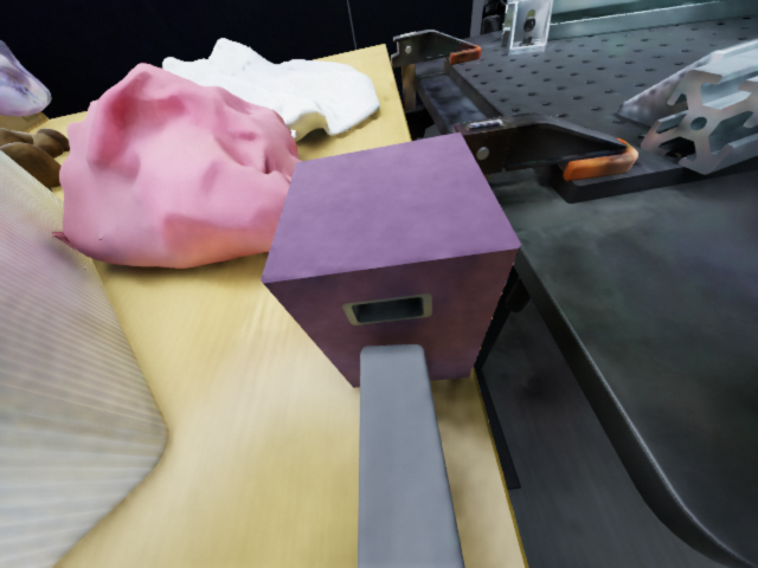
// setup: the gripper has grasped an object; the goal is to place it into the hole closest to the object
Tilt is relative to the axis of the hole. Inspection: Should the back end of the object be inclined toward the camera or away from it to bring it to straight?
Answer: The back end should be inclined 10° away from the camera.
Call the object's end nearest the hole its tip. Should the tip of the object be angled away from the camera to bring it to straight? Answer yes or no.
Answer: no
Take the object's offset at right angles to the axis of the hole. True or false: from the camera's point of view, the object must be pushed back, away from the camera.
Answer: False
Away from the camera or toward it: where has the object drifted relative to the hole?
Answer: Away from it
